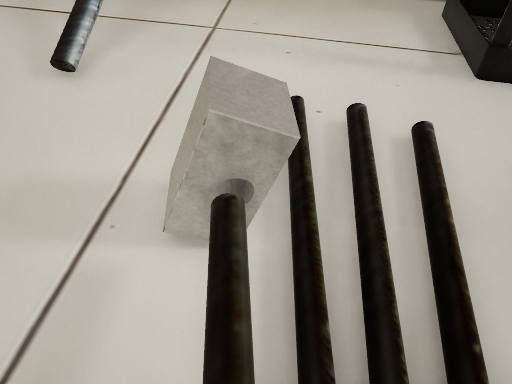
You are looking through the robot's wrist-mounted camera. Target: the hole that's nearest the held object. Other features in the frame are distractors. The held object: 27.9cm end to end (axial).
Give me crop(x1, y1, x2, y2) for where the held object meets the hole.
crop(100, 100, 330, 330)
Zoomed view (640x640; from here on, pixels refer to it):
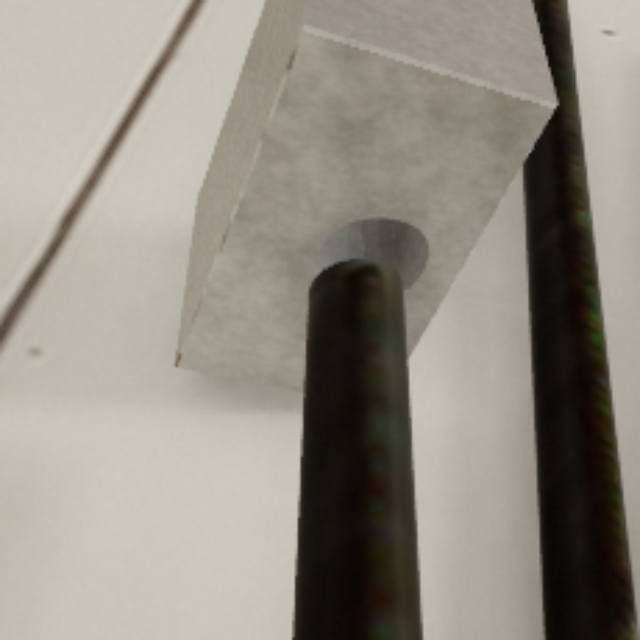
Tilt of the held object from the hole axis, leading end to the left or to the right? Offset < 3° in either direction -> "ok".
ok
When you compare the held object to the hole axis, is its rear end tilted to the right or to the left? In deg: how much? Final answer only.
left, 0.7°
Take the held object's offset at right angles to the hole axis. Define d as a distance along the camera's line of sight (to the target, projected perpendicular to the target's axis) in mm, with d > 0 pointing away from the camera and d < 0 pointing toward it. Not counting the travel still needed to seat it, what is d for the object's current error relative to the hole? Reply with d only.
-6
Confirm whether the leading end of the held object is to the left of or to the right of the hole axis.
left
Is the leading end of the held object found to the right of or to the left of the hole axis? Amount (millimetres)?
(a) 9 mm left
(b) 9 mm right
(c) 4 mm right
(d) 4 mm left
d
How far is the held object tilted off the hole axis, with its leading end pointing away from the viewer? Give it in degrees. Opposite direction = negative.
5.3
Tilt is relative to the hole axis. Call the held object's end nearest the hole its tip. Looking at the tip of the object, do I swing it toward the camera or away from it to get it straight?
Toward
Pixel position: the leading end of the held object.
[357, 295]
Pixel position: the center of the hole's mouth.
[375, 258]
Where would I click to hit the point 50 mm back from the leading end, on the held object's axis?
[358, 511]
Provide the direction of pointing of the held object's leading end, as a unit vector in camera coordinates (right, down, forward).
[-0.06, -0.62, 0.78]
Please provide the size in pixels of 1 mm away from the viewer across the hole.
3.6
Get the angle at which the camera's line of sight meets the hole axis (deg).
43.7°
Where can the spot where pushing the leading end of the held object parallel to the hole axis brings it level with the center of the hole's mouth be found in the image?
[356, 238]
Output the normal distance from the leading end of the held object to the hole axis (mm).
7 mm
